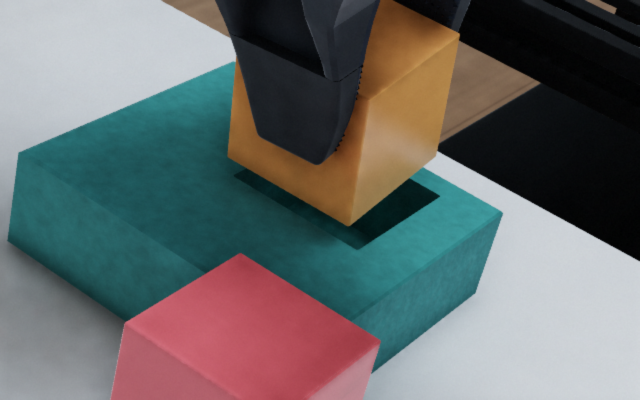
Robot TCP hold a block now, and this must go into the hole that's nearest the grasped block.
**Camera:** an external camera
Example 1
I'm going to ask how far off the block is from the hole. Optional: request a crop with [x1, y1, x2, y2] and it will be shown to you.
[110, 0, 500, 390]
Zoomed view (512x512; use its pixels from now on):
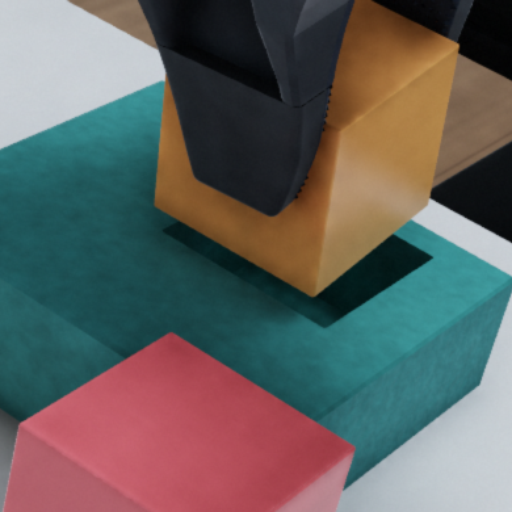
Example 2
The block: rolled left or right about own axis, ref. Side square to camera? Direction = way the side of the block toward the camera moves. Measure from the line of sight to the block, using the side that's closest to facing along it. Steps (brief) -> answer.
Across its lower end, its midline runs from [215, 163] to [372, 251]
Square to the camera, that would run from [194, 192] to [390, 220]
So it's rolled about 32° left
Answer: left
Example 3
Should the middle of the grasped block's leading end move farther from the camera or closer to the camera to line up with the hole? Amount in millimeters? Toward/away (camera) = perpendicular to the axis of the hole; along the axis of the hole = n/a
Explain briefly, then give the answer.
Lower end at [292, 206], hole at [300, 244]
Gap along the axis ≈ 7.2 mm
Pushed straight in, it lands at [284, 236]
Its miss has a component of 3.9 px farther from the camera
Scale that way ≈ 2.57 px/mm
Offset = 3.9 / 2.57 = 1.5 mm
Answer: closer, 1.5 mm
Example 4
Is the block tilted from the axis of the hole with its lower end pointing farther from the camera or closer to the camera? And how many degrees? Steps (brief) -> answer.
Lower end at [292, 206]
10 mm back along its center line: [298, 167]
If it were straight, that would be at [303, 164]
The difference has a component of 3.4 px closer to the camera
At about 2.47 px/mm, that's 3.4 / 2.47 = 1.4 mm
Its top leans asin(1.4 / 10) = 8° that way, so its lower end points farther from the camera
Answer: farther, 8°
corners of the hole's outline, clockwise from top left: [160, 230], [278, 169], [434, 257], [324, 329]
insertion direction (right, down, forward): [-0.22, 0.82, 0.53]
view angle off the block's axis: 52°
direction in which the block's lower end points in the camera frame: [-0.11, 0.76, 0.64]
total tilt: 9°
